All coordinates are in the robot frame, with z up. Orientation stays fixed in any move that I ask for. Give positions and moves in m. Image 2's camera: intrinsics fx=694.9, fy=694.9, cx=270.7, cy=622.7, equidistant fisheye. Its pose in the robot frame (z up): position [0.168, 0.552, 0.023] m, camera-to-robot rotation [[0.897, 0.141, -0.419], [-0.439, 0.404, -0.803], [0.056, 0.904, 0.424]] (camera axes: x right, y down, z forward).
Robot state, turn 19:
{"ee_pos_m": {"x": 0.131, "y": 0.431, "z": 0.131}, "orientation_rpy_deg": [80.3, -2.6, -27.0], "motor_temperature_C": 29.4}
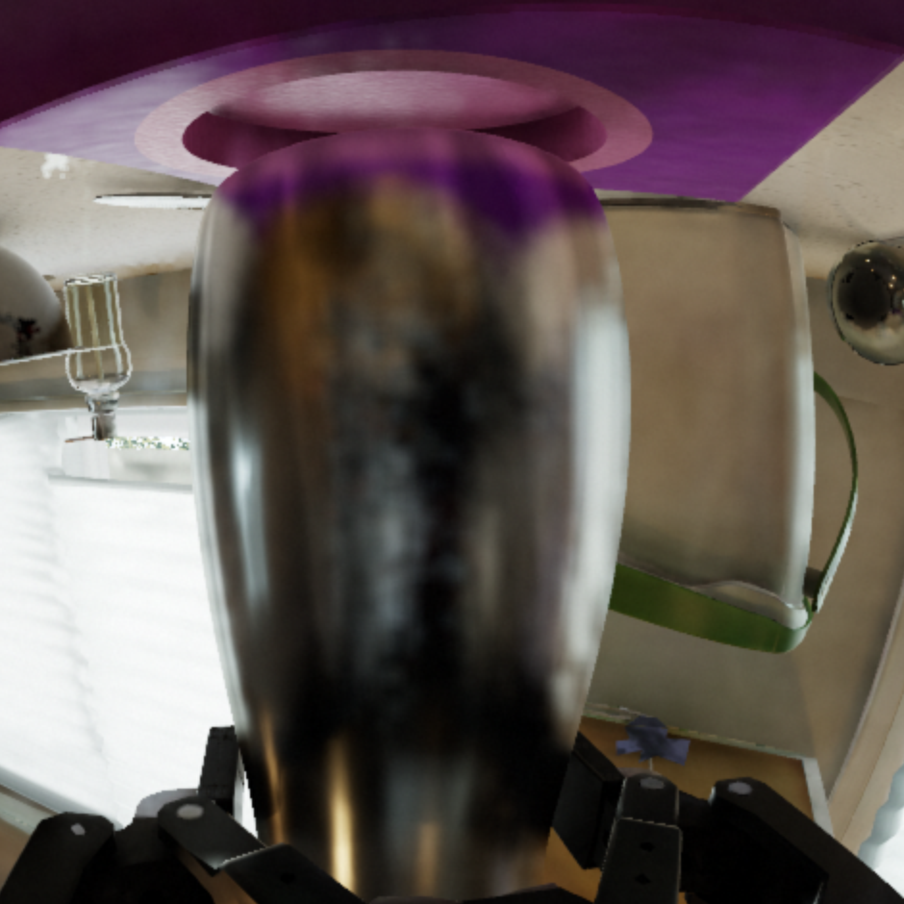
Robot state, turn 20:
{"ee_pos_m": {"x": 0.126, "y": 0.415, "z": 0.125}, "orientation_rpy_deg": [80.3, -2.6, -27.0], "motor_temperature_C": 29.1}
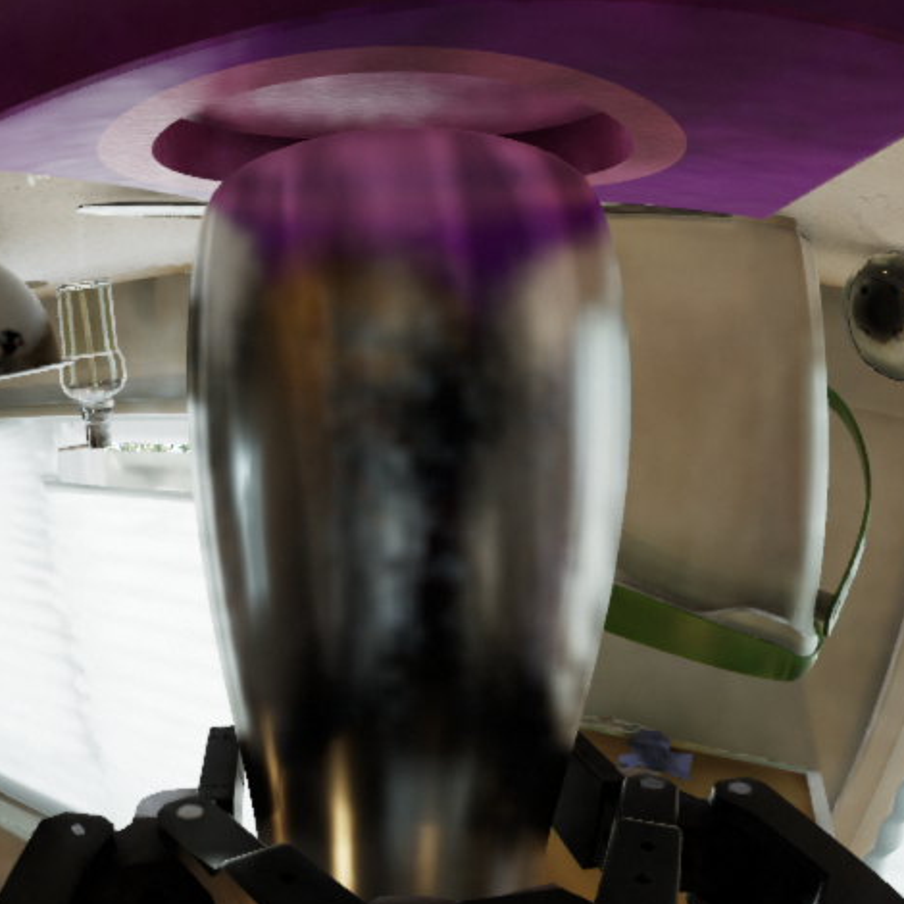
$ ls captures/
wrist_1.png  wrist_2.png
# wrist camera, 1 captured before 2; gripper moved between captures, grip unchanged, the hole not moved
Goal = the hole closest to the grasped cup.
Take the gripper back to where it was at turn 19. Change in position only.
{"x": 0.005, "y": 0.016, "z": 0.006}
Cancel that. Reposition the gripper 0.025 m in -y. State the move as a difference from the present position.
{"x": 0.000, "y": -0.025, "z": 0.000}
